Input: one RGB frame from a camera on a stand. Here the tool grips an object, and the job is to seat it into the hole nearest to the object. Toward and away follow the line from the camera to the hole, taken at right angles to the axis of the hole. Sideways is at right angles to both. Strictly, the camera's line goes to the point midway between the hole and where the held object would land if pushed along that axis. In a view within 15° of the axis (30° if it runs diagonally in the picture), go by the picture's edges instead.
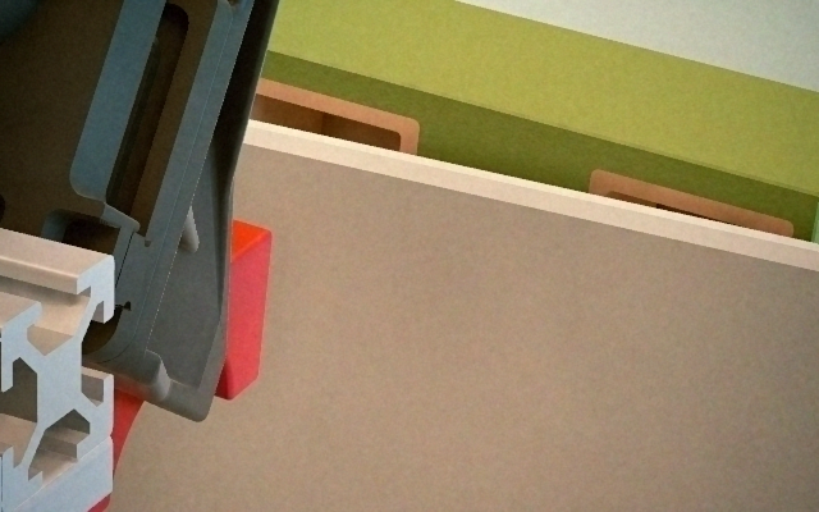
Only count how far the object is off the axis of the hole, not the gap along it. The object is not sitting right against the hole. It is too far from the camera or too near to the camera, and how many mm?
Too near to the camera, by 4 mm.
